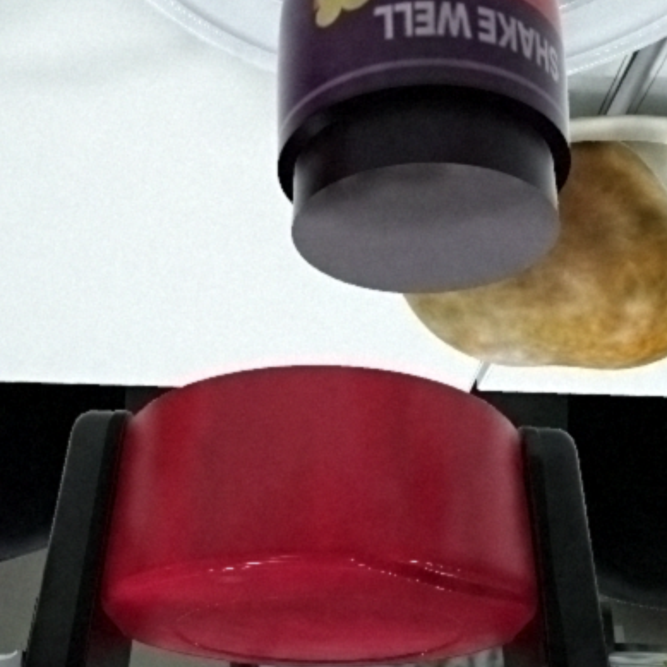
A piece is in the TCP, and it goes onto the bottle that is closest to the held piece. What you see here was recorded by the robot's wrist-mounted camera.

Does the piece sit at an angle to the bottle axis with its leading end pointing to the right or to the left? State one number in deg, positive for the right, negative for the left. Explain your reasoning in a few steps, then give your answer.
Leading end at (322, 456)
20 mm back along its center line: (319, 623)
If it were straight, that would be at (317, 627)
The difference has a component of 2.8 px to the right
At about 8.71 px/mm, that's 2.8 / 8.71 = 0.3 mm
Its rear end leans asin(0.3 / 20) = 1° that way, so its leading end points to the left
Answer: -1
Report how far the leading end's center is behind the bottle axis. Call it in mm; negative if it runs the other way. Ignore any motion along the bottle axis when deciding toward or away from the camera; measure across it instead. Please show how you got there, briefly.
Leading end at (322, 456), bottle at (424, 237)
Gap along the axis ≈ 38.3 mm
Pushed straight on, it lands at (328, 197)
Its miss has a component of 40.1 px toward the viewer
Scale that way ≈ 3.3 px/mm
Offset = 40.1 / 3.3 = 12.2 mm
Answer: -12.2
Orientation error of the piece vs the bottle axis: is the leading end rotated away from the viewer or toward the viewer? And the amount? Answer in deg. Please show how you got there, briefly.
If it were straight, the piece would be seen about 75° from end-on
It's seen about 68° from end-on
Its rear end leans 75 - 68 = 7° toward the viewer, so its leading end points away from the viewer
Answer: away, 7°
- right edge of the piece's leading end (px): (519, 454)
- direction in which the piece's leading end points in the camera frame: [0.01, -0.81, 0.58]
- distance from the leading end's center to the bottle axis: 18.9 mm
